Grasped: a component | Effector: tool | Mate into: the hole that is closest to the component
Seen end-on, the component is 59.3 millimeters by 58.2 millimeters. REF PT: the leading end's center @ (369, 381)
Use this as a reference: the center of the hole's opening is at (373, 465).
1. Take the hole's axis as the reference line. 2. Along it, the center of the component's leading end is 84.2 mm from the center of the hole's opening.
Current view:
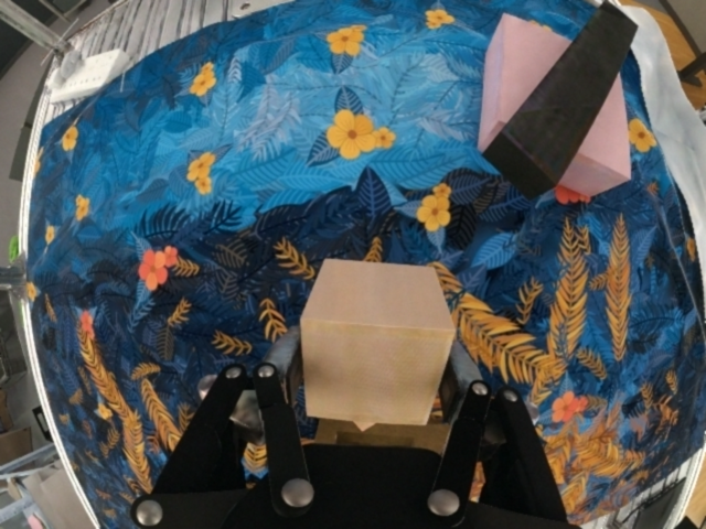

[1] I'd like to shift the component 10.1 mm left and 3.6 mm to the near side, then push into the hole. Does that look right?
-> Not yet. That move goes the wrong way. Tilt the component's back end 2.4° to the far side, pivoting on its leading end. Shift the component 10.1 mm right and 3.6 mm to the near side. Then guide it straight in.
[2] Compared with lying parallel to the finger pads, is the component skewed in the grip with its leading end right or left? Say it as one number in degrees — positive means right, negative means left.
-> 0.5
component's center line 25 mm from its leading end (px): (373, 348)
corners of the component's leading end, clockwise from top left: (324, 344), (417, 352), (426, 425), (306, 416)
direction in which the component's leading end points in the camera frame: [-0.05, 0.91, 0.41]
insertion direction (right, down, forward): [-0.05, 0.93, 0.38]
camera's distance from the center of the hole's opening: 24.0 cm
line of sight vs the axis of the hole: 31.2°
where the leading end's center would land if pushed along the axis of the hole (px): (360, 460)
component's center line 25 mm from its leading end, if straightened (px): (372, 346)
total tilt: 2.4°
